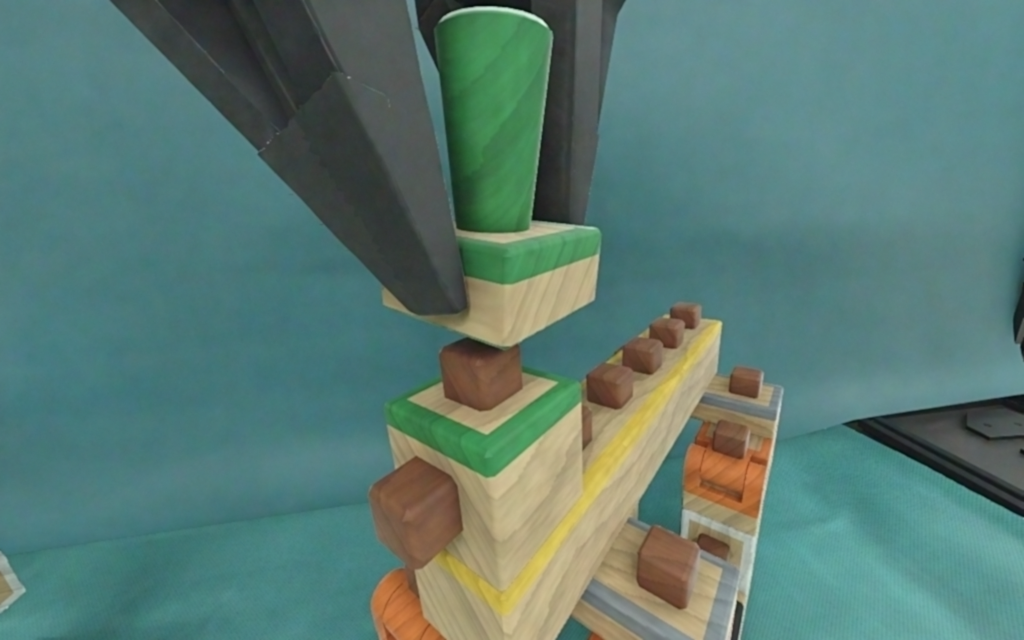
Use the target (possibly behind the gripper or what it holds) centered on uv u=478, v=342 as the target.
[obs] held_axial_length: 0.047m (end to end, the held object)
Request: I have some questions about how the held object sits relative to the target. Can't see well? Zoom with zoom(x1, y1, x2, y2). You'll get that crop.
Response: zoom(230, 0, 670, 440)
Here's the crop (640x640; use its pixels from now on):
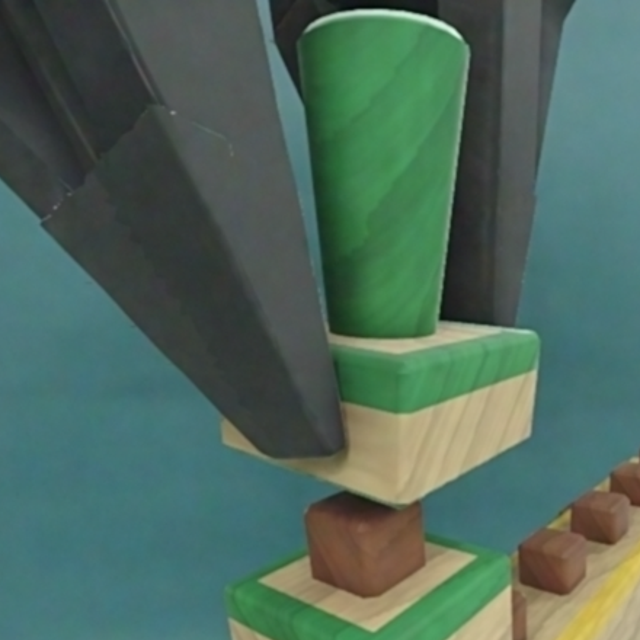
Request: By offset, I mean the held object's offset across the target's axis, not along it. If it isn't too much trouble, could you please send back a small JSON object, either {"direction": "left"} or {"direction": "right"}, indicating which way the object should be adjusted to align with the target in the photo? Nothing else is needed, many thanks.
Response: {"direction": "left"}
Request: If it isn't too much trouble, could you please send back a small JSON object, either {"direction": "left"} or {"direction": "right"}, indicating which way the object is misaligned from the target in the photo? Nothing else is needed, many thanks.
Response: {"direction": "right"}
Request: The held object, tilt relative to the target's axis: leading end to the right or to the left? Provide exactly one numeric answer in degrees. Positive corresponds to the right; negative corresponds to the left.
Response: -5
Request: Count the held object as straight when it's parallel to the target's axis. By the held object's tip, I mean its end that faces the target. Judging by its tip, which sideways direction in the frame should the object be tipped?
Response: Right
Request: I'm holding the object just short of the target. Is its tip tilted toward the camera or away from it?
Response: Away from the camera.
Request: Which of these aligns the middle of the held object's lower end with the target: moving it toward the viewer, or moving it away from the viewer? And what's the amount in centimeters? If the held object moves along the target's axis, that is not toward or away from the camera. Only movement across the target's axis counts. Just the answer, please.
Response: 0.06 cm toward
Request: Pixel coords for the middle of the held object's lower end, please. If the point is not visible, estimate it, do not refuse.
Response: [382, 444]
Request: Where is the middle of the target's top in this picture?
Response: [362, 498]
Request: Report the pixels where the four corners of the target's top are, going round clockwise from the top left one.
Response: [299, 505], [360, 479], [423, 492], [363, 522]
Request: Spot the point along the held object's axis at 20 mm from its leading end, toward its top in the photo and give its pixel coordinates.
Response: [382, 297]
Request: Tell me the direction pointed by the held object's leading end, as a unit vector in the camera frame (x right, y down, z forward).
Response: [-0.02, 0.93, 0.37]
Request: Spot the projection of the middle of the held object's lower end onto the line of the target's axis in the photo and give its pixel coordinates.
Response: [356, 448]
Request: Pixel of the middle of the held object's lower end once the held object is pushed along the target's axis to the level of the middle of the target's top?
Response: [386, 495]
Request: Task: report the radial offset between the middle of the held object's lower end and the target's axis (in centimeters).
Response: 0.36
